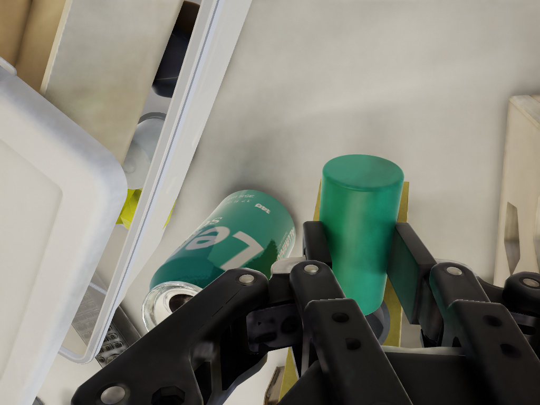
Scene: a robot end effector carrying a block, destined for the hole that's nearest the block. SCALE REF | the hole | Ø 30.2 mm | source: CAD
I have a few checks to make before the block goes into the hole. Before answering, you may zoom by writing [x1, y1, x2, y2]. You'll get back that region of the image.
[250, 115, 540, 405]
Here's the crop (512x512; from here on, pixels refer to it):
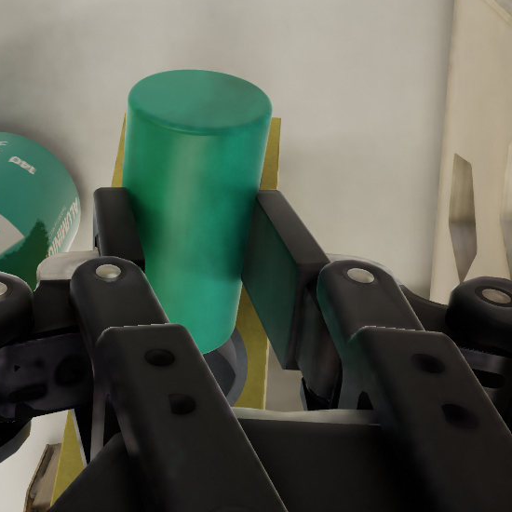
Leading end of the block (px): [173, 314]
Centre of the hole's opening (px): [177, 360]
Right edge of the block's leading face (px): [233, 313]
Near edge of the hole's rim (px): [191, 418]
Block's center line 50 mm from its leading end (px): [193, 137]
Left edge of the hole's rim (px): [121, 372]
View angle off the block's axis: 48.2 deg
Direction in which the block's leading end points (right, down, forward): [0.01, 0.86, 0.51]
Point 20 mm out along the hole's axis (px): [170, 333]
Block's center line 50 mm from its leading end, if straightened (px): [149, 217]
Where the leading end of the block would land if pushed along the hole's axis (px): [180, 340]
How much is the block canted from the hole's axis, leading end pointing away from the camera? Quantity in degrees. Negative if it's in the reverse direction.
-24.2
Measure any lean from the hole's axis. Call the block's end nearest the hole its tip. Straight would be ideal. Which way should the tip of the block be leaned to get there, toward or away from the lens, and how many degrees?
Away from the lens, 24.2°
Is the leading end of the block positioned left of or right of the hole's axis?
Right
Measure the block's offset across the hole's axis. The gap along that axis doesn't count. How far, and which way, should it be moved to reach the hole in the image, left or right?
2.0 mm left
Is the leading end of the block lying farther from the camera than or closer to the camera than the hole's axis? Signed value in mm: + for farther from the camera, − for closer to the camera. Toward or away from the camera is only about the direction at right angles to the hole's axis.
5.0
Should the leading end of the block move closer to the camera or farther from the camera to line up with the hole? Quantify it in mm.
Closer, 5.0 mm
